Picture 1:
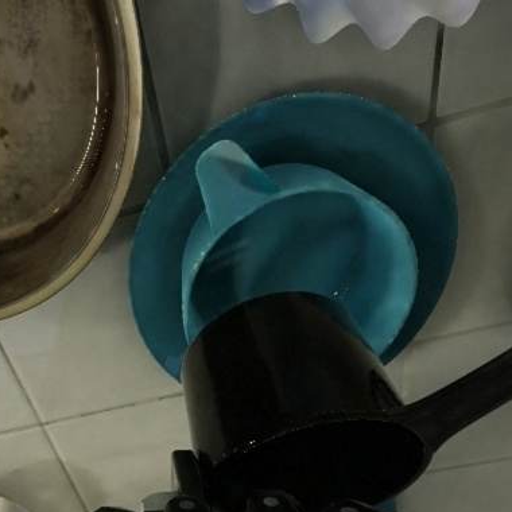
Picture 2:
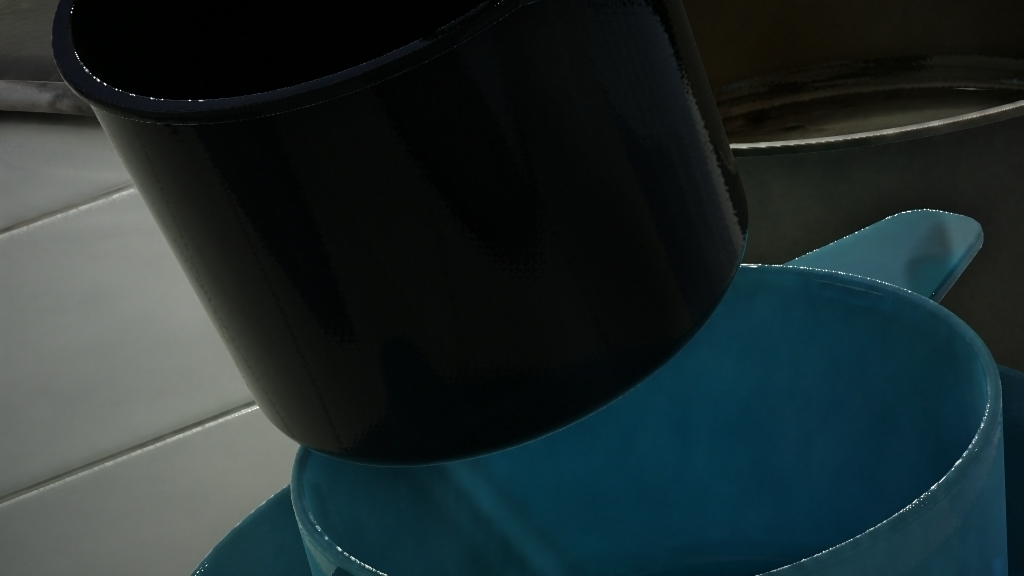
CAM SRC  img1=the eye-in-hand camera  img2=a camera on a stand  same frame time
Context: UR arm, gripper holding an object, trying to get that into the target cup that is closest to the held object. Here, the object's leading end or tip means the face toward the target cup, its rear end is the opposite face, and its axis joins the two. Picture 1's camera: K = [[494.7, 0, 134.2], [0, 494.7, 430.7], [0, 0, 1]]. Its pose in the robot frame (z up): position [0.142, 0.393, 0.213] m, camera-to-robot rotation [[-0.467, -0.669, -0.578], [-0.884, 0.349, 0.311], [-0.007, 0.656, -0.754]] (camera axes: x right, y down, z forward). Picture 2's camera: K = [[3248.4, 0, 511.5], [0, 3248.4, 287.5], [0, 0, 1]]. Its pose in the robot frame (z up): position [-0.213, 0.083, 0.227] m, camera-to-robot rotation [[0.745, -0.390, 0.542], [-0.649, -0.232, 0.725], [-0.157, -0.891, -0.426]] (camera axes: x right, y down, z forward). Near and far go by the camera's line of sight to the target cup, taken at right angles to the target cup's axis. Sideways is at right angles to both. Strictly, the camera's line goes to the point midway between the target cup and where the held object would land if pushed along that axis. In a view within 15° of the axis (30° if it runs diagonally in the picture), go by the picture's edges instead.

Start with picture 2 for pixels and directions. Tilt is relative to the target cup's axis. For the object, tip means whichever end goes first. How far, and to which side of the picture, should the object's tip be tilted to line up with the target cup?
11.3° to the left
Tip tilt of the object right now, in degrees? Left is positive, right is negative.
-11.3°
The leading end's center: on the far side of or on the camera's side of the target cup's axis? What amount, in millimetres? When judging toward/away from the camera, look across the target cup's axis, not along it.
11.3 mm to the far side
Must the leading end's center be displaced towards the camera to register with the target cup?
Yes
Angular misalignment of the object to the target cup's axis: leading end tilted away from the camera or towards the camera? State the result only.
Away
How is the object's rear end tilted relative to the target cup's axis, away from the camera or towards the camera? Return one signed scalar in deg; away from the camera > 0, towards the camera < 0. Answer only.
-8.2
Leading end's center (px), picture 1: (265, 357)
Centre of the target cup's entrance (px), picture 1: (297, 309)
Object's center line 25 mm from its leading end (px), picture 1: (281, 404)
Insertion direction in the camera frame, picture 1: [0.01, -0.66, 0.75]
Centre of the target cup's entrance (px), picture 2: (643, 422)
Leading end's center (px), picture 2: (503, 303)
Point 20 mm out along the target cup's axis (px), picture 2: (622, 287)
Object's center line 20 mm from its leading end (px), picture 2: (451, 185)
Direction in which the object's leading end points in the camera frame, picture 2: [0.34, 0.77, 0.54]
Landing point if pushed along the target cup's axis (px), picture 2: (521, 403)
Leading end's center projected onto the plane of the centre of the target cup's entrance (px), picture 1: (258, 338)
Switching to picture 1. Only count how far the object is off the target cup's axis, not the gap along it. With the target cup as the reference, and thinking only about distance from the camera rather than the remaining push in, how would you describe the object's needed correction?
Closer to the camera
